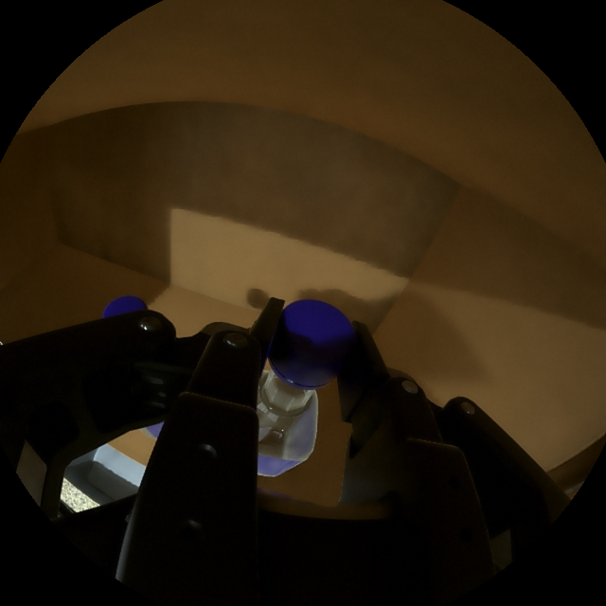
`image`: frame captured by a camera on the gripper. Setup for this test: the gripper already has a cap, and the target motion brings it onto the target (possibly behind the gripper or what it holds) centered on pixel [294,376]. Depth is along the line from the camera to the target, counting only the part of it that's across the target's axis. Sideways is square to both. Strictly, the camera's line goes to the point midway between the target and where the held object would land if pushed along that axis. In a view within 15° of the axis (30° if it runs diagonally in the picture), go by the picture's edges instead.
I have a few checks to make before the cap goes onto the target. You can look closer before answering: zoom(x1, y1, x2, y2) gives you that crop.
zoom(210, 280, 360, 430)
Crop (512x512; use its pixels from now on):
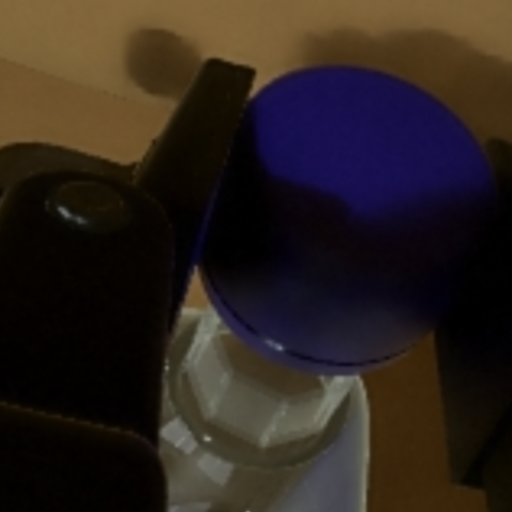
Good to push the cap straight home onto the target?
Not yet. Tilt the cap's upper end 6.2° farther from the camera, pivoting on its leading end. Move the cap 6 mm farther from the camera. Then push it straight on.
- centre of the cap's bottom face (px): (323, 257)
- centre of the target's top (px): (288, 327)
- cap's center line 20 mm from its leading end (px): (375, 158)
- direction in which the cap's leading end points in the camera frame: [-0.26, 0.67, 0.70]
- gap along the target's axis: 25 mm
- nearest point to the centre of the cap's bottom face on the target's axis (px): (338, 227)
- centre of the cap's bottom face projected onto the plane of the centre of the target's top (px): (273, 355)
